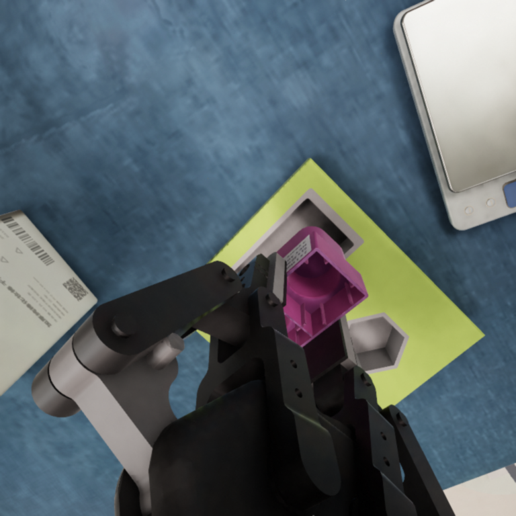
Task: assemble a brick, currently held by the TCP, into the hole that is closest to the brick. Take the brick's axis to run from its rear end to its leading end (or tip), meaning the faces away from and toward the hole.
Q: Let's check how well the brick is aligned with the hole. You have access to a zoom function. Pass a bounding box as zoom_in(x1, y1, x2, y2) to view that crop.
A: zoom_in(200, 140, 450, 390)
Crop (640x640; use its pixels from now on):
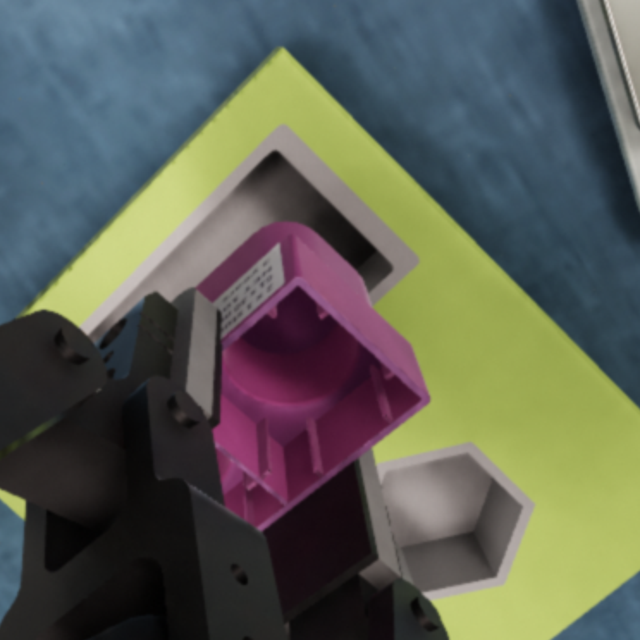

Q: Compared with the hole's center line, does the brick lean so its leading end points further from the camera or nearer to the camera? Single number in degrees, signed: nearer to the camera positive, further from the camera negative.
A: 11

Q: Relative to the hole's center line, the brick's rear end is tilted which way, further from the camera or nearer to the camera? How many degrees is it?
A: 11 deg further

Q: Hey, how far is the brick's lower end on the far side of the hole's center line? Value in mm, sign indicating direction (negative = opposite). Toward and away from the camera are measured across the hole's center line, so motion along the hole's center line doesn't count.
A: 0.4

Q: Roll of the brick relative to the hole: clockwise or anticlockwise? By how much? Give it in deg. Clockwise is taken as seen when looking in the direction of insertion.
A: 0 deg
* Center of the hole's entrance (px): (224, 316)
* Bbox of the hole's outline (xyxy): [60, 147, 396, 470]
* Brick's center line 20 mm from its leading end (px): (226, 399)
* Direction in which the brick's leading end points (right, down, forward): [0.07, -0.43, 0.90]
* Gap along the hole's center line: 22.5 mm
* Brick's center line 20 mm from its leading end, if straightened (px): (226, 380)
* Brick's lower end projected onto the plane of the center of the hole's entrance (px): (226, 318)
